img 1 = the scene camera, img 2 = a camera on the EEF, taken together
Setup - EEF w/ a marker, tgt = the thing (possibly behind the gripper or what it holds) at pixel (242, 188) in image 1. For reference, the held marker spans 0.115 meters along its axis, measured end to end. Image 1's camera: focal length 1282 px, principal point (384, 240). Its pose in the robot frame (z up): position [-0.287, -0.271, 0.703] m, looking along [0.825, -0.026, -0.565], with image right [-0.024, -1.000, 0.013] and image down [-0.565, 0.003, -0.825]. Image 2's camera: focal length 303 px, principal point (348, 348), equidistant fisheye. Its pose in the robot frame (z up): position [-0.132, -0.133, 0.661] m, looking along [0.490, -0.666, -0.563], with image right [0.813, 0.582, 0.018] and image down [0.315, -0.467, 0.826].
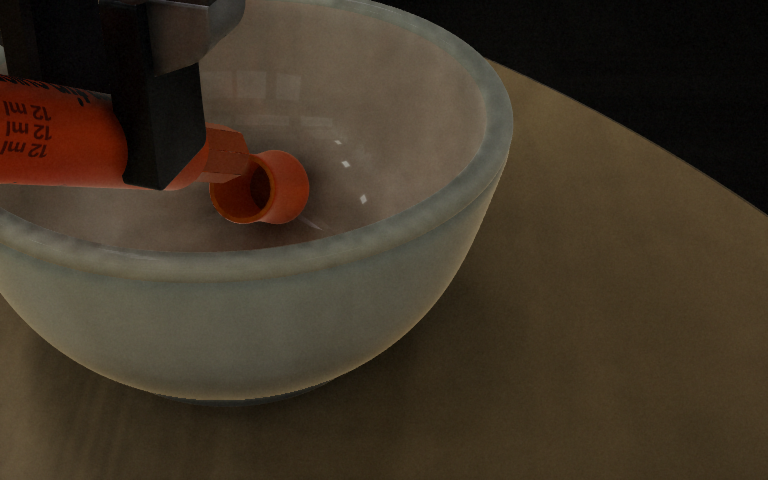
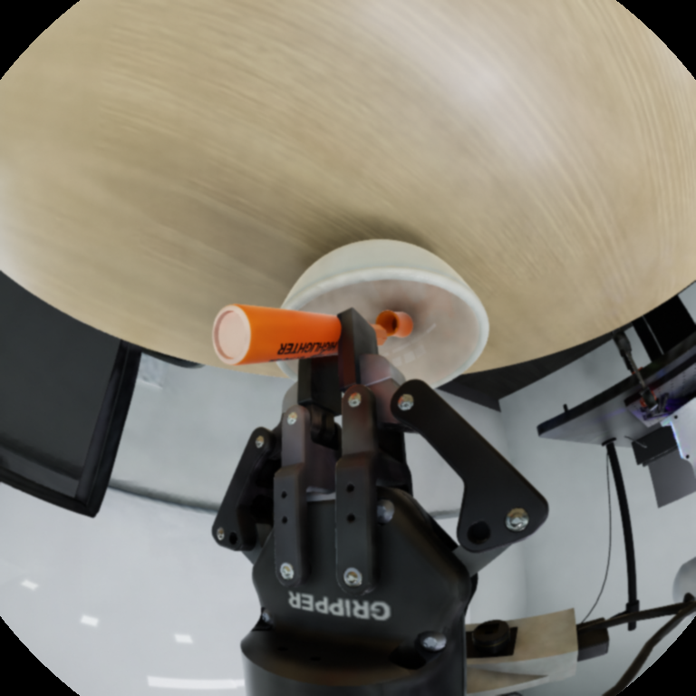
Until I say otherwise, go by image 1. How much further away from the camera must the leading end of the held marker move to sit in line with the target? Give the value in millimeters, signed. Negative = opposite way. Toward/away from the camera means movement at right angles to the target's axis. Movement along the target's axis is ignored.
2.5
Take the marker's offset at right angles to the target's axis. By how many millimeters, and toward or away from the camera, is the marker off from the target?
2.5 mm toward the camera.
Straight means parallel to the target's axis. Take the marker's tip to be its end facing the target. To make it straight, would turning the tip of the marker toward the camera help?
No
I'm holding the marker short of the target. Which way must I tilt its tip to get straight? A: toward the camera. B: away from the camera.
B
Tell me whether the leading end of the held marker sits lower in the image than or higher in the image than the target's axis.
higher
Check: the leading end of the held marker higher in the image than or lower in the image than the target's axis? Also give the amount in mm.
higher, 8.2 mm
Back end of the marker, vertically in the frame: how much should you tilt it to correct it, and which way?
2°, down
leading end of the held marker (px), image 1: (222, 154)
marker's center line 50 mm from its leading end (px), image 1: (116, 142)
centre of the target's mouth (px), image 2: (386, 323)
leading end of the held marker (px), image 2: (377, 335)
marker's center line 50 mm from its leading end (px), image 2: (338, 335)
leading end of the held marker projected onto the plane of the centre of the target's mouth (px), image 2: (389, 335)
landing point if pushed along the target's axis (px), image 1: (251, 155)
